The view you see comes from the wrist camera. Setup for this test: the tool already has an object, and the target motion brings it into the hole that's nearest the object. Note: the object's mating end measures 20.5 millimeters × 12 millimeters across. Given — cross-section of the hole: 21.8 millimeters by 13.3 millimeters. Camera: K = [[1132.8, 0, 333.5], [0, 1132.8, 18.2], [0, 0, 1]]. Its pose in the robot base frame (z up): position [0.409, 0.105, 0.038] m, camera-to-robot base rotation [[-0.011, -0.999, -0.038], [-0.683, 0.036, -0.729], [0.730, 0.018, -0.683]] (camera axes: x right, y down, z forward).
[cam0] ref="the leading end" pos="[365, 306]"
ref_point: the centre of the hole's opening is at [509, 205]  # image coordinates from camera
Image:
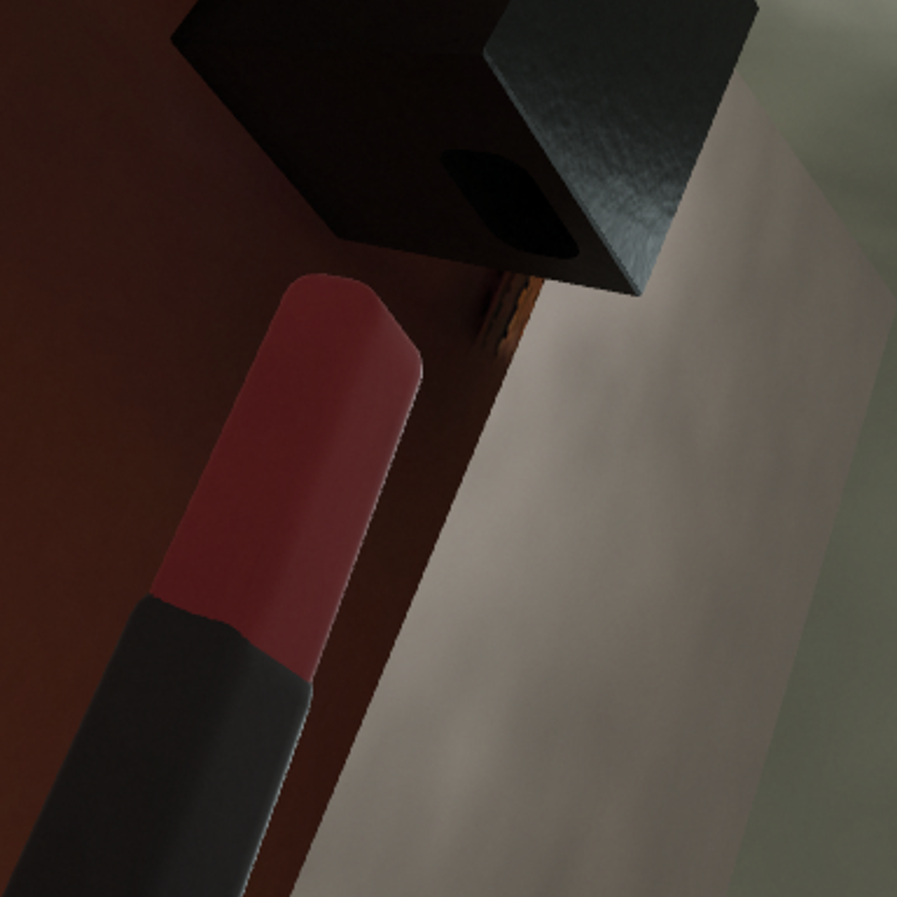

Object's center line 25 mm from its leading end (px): [279, 526]
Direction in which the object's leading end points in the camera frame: [0.37, -0.76, 0.53]
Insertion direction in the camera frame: [0.48, -0.73, 0.49]
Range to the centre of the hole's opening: 14.5 cm
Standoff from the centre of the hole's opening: 21.8 mm
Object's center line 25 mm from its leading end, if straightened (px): [253, 513]
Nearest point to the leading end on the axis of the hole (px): [433, 357]
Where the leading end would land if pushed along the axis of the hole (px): [447, 156]
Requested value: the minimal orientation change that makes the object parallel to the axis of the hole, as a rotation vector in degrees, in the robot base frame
[-4, -4, -3]
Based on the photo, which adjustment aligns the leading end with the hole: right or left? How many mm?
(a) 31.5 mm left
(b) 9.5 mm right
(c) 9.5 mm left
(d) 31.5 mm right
b
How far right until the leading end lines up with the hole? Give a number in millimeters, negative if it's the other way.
9.5
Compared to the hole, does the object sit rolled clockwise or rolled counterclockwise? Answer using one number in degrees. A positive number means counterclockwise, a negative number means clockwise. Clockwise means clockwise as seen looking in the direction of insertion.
-8
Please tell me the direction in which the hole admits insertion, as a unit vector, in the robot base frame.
[0.70, -0.71, 0.00]
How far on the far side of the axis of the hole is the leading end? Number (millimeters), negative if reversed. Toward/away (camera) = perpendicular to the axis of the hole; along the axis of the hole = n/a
-3.9
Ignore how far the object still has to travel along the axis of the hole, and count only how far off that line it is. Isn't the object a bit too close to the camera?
Yes
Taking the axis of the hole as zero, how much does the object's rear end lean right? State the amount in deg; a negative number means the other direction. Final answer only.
7
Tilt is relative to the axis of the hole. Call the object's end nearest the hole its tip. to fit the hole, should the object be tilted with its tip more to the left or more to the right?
right
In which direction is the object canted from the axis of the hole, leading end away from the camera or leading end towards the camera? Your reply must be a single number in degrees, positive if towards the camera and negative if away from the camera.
-1
